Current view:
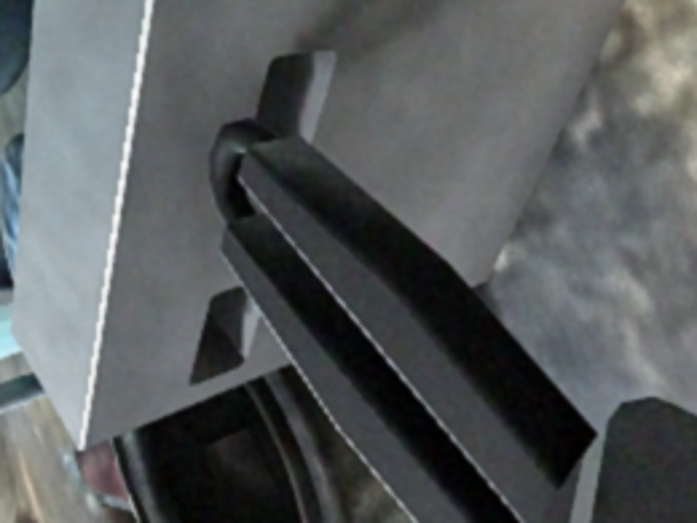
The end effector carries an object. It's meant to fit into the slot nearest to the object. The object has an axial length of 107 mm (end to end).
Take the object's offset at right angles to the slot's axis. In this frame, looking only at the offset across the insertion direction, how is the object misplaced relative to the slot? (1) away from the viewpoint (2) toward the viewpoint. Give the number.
2

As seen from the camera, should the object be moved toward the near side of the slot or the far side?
far

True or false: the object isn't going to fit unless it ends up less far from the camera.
False

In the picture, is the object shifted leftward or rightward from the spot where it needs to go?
It's shifted leftward.

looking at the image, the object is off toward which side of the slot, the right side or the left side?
the left side
